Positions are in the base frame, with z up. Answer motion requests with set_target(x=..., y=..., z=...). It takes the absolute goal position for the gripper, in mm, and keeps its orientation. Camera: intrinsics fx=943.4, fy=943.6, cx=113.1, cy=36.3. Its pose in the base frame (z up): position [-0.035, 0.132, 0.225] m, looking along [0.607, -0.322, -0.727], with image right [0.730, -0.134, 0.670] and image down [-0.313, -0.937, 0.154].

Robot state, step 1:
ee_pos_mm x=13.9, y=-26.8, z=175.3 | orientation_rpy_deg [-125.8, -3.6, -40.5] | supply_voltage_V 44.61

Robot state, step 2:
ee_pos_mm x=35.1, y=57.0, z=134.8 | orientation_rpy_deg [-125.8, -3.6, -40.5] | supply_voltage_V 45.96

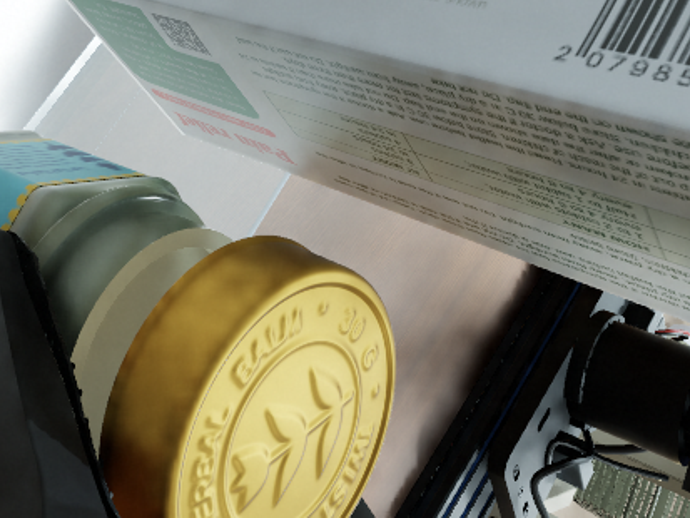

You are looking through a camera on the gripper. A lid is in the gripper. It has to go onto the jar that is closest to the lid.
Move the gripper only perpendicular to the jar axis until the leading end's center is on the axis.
set_target(x=35.0, y=57.1, z=134.8)

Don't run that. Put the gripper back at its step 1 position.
set_target(x=13.9, y=-26.8, z=175.3)
